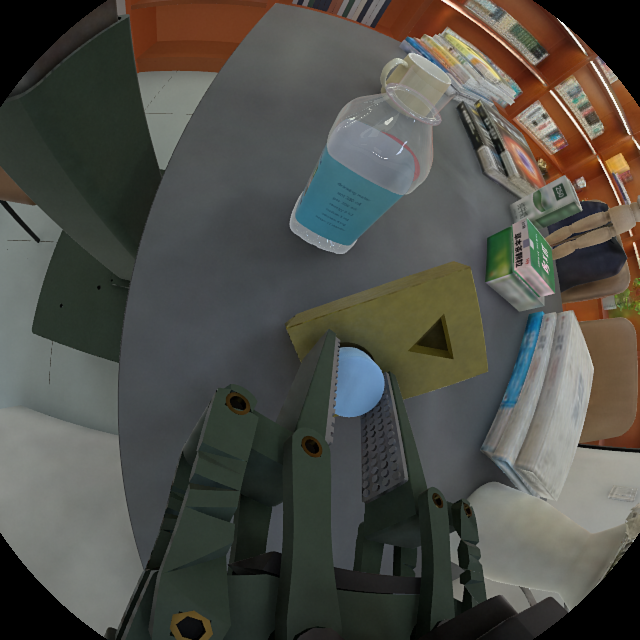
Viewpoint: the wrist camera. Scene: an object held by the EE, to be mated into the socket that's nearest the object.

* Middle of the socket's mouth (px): (346, 369)
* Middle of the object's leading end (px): (345, 375)
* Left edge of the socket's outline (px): (317, 365)
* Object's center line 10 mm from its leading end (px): (349, 382)
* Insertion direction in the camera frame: [0.15, -0.31, 0.94]
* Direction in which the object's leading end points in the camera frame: [-0.11, -0.12, 0.99]
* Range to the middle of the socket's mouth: 14.7 cm
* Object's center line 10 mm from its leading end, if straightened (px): (344, 385)
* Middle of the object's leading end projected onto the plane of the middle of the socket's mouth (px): (346, 369)
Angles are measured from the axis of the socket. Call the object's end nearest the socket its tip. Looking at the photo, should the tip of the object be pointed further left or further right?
It should be pointed further right.
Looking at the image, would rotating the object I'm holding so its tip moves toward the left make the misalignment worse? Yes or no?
Yes
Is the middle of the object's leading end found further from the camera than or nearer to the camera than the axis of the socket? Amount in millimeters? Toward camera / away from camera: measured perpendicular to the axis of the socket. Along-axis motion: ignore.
0 mm
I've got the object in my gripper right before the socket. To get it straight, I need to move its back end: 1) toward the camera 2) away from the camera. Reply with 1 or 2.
2
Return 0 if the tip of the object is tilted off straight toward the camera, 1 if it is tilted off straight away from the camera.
1
